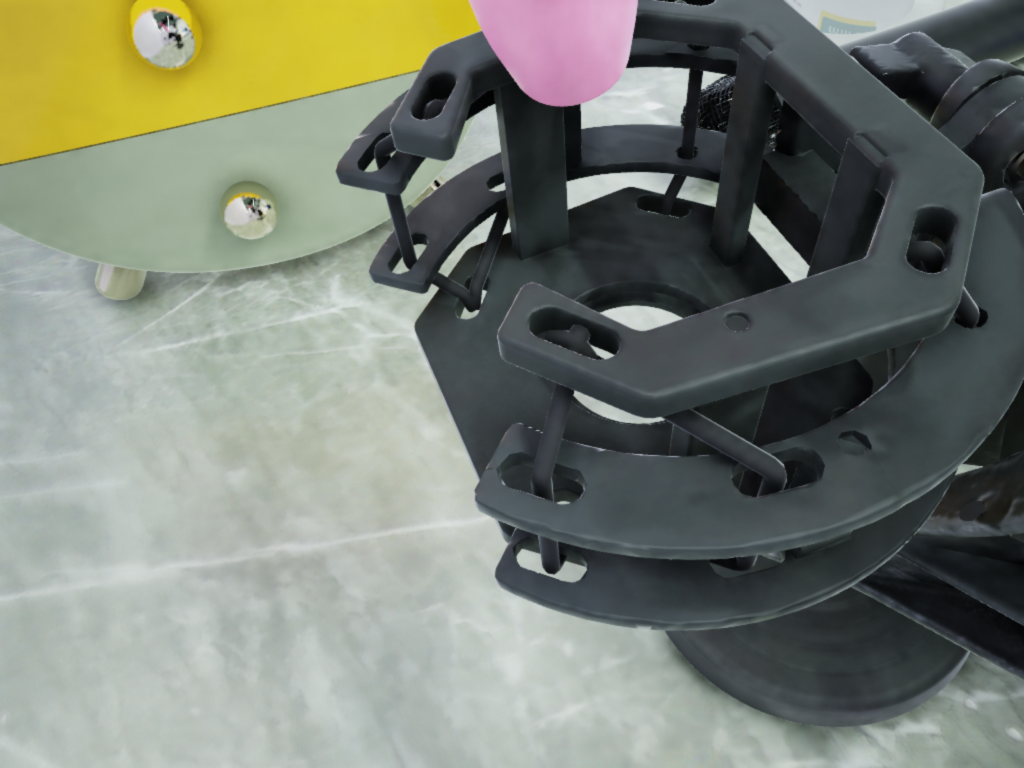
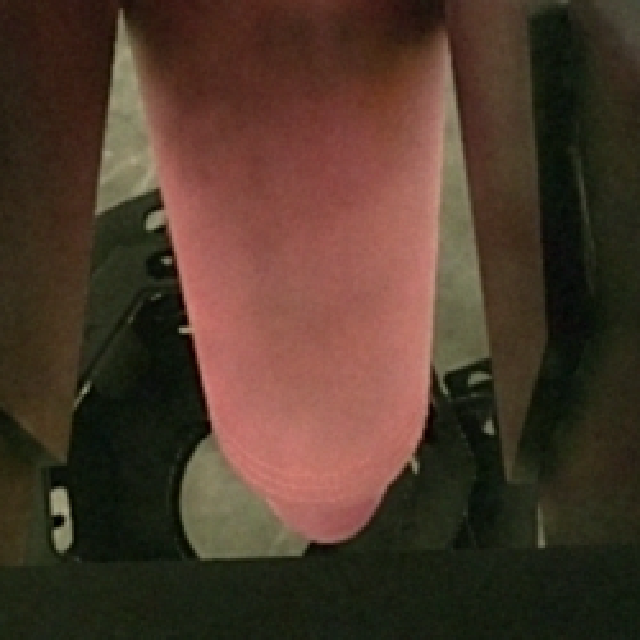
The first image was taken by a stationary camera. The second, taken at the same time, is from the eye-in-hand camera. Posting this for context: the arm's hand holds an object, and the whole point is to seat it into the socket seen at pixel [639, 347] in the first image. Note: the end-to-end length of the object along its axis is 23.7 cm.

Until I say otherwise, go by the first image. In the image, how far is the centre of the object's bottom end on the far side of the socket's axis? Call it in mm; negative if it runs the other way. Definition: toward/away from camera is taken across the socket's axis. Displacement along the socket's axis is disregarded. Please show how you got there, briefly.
Lower end at x=571, y=64, socket at x=639, y=347
Gap along the axis ≈ 48.2 mm
Pushed straight in, it lands at x=584, y=293
Its miss has a component of 54.6 px to the far side
Scale that way ≈ 4.21 px/mm
Offset = 54.6 / 4.21 = 13.0 mm
=> 13.0
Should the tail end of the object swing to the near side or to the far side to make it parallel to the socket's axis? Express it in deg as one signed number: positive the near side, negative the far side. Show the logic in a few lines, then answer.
If it were straight, the object would be seen about 57° from end-on
It's seen about 46° from end-on
Its tail end leans 57 - 46 = 11° to the near side, so its lower end points to the far side
=> -11
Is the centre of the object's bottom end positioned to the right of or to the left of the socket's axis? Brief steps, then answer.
Lower end at x=571, y=64, socket at x=639, y=347
Gap along the axis ≈ 48.2 mm
Pushed straight in, it lands at x=584, y=293
Its miss has a component of 54.2 px left
Scale that way ≈ 5.51 px/mm
Offset = 54.2 / 5.51 = 9.8 mm
=> Left
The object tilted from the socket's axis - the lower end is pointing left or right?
Right
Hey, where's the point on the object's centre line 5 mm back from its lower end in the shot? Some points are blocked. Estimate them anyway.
x=565, y=37
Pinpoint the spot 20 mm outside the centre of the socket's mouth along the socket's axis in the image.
x=641, y=269
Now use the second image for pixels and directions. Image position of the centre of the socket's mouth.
x=248, y=495
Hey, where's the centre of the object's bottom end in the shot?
x=326, y=489
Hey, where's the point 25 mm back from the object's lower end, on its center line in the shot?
x=321, y=424
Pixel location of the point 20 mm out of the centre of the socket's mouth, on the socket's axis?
x=242, y=480
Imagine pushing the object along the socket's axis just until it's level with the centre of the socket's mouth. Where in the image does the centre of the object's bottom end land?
x=329, y=523
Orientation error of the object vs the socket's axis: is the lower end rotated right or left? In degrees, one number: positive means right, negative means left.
1
